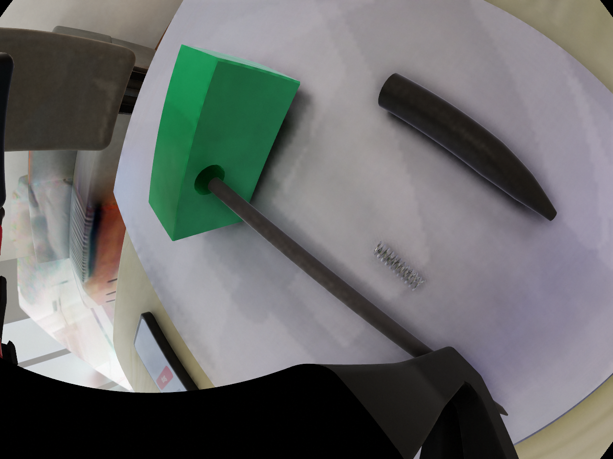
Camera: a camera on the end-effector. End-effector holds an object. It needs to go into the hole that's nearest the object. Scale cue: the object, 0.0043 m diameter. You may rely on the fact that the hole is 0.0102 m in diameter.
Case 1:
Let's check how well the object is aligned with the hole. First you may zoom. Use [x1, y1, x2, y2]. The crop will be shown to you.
[160, 120, 300, 260]
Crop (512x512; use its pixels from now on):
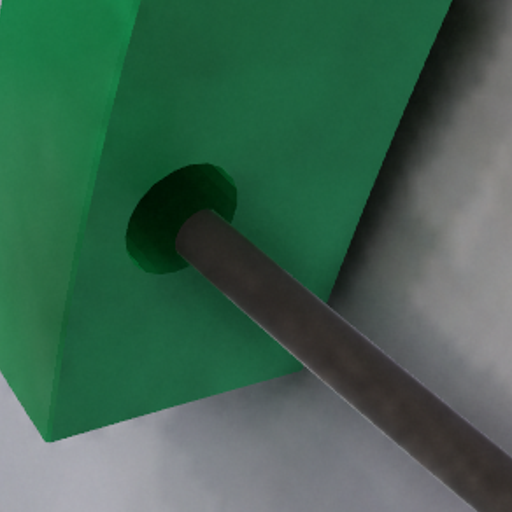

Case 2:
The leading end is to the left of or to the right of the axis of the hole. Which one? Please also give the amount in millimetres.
right, 0.2 mm

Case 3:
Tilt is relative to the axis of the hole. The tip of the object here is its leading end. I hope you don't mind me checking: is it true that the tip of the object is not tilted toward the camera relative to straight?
No

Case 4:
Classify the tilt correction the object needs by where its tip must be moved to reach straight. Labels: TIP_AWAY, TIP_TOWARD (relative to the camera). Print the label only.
TIP_AWAY

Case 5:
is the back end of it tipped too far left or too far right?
right

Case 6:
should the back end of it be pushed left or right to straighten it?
left

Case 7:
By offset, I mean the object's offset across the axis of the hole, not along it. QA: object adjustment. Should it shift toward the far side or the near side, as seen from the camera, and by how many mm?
Near side, 0.7 mm
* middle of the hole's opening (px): x=182, y=220
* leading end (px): x=197, y=232
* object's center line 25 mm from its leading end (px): x=430, y=431
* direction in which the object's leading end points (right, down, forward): [-0.77, -0.61, 0.22]
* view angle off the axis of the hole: 47°
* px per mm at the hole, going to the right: 12.8
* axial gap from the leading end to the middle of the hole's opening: 1.4 mm
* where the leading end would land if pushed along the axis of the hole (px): x=188, y=223
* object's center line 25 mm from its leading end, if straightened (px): x=399, y=444
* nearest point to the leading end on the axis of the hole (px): x=191, y=229
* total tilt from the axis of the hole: 8°
